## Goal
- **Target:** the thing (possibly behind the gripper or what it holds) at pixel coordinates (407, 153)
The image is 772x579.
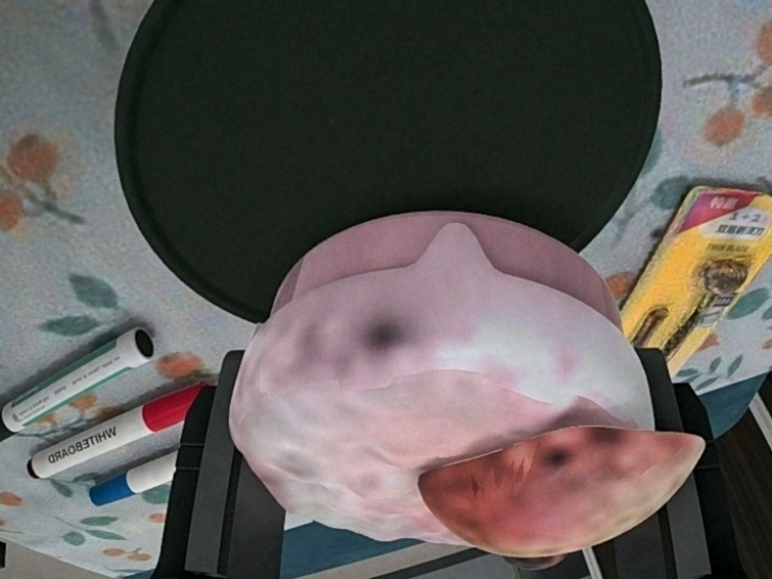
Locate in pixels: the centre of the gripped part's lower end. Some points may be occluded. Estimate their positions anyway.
(446, 339)

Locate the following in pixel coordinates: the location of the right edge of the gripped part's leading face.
(618, 323)

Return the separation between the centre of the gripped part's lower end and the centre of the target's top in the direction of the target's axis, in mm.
11

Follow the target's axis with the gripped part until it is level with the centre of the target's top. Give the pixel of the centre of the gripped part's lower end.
(431, 295)

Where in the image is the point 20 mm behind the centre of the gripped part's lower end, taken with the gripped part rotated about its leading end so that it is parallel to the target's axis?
(478, 435)

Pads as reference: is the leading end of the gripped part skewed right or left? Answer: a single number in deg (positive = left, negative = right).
-2

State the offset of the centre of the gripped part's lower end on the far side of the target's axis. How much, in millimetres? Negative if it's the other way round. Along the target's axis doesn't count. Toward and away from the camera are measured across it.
33

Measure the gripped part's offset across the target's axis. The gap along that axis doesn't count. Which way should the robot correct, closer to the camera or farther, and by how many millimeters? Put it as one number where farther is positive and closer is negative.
-33 mm
